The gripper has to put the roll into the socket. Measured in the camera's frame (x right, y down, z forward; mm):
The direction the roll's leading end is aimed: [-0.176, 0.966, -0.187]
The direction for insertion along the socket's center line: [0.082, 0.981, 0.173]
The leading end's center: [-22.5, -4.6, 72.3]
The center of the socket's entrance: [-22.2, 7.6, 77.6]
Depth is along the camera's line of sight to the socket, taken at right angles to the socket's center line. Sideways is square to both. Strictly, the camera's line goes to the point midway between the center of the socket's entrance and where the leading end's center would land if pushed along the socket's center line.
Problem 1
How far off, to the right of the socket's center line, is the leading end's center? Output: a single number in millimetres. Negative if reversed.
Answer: -0.2
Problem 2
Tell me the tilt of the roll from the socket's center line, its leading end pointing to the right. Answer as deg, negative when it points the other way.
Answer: -20.3
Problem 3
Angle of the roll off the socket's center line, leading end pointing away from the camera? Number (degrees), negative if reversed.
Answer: -16.0
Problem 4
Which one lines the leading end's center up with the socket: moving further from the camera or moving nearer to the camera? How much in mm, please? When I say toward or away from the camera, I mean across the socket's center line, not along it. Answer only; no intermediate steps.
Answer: Further, 3.2 mm
